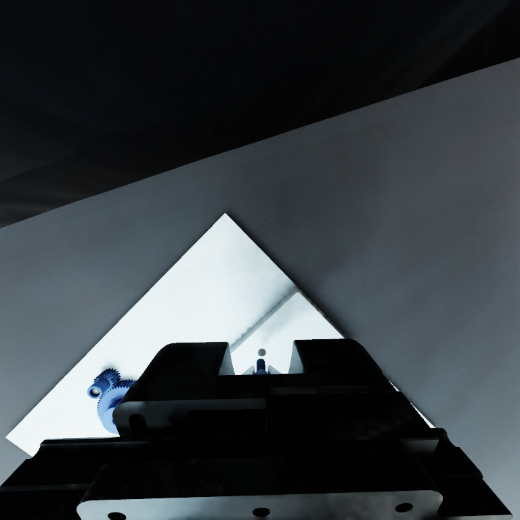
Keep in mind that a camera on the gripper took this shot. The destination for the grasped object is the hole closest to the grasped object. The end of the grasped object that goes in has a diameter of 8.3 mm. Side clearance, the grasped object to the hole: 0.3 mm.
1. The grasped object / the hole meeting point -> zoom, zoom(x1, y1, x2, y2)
zoom(220, 320, 320, 420)
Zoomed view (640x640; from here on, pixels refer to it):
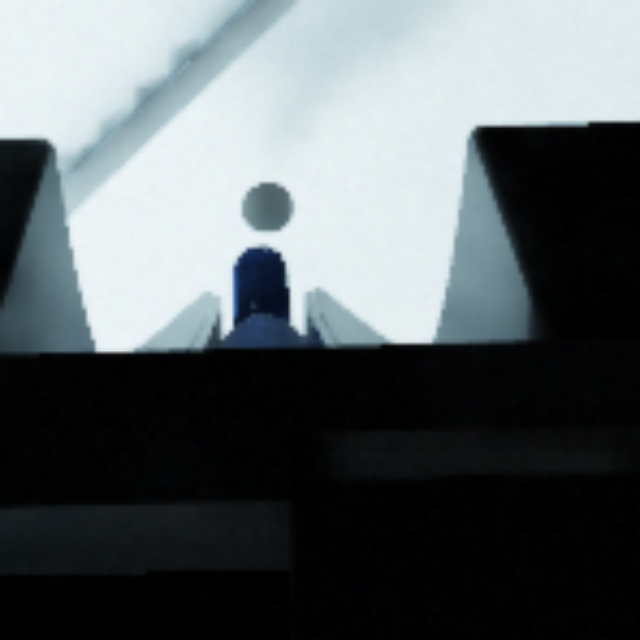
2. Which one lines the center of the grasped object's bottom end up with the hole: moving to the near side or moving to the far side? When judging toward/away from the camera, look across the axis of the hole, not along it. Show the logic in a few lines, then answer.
Leading end at (260, 271), hole at (267, 208)
Gap along the axis ≈ 18.8 mm
Pushed straight in, it lands at (257, 188)
Its miss has a component of 20.0 px to the near side
Scale that way ≈ 5.49 px/mm
Offset = 20.0 / 5.49 = 3.6 mm
So: far side
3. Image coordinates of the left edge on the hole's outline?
(241, 209)
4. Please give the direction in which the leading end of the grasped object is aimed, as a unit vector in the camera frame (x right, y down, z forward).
[-0.02, 0.04, 1.00]
